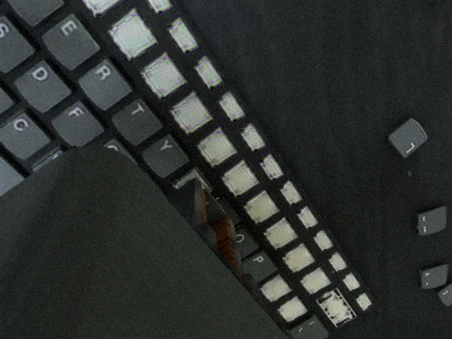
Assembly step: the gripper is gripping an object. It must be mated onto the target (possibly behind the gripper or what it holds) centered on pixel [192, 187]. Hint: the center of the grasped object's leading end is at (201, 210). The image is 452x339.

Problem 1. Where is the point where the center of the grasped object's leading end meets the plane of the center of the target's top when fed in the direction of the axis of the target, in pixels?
(196, 194)
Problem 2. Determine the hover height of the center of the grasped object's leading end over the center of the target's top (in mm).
14.1
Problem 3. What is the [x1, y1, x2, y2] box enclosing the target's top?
[170, 167, 214, 206]
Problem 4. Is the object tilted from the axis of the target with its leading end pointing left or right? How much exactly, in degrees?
7° right
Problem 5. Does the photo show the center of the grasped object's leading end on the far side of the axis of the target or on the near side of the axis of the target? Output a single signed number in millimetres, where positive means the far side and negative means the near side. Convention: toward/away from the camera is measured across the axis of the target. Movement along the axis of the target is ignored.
4.0
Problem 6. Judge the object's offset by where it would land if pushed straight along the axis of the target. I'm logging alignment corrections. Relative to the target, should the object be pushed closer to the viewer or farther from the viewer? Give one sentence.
It should be pushed closer to the viewer.
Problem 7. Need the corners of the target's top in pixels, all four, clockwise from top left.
(170, 184), (196, 167), (214, 189), (189, 206)
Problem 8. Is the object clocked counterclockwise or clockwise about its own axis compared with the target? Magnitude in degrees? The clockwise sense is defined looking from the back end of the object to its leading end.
1° counterclockwise
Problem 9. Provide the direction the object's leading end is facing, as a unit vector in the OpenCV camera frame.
[-0.07, -0.46, 0.89]
